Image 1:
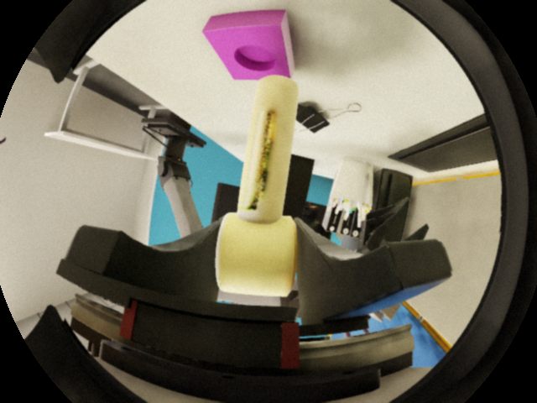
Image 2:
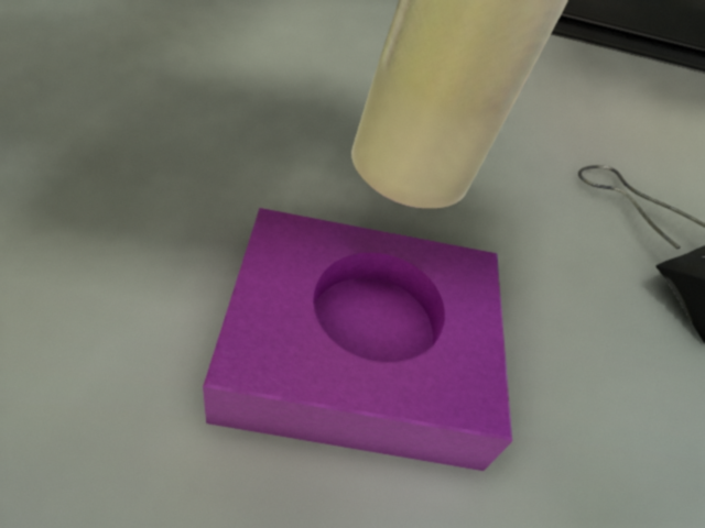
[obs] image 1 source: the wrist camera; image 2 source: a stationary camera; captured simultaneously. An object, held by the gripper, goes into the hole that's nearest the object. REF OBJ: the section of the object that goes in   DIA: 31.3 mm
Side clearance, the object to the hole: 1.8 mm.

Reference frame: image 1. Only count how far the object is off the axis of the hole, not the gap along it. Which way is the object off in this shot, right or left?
It's off to the right.
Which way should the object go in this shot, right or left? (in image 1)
It should go left.
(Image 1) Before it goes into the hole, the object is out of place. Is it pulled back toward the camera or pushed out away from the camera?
Pulled back
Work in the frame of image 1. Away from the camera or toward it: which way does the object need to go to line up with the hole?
away
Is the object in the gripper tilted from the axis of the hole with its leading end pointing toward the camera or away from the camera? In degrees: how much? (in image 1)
3° toward
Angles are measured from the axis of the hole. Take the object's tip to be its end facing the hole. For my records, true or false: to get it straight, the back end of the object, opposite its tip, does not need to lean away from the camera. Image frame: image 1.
True
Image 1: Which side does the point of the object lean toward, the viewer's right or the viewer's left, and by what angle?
The viewer's left, 7°
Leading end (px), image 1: (277, 83)
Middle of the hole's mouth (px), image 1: (254, 59)
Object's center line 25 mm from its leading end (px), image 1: (274, 113)
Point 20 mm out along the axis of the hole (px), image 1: (248, 77)
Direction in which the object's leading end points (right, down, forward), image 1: [0.10, -0.99, -0.11]
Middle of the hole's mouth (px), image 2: (379, 303)
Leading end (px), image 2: (407, 175)
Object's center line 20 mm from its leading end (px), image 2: (435, 107)
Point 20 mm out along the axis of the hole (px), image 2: (396, 254)
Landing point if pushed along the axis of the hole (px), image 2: (387, 237)
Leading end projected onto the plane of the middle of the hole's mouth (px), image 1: (283, 60)
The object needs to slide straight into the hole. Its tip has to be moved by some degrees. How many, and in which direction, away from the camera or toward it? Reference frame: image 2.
6 degrees, away from the camera.
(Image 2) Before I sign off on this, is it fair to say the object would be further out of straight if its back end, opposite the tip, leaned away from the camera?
Yes
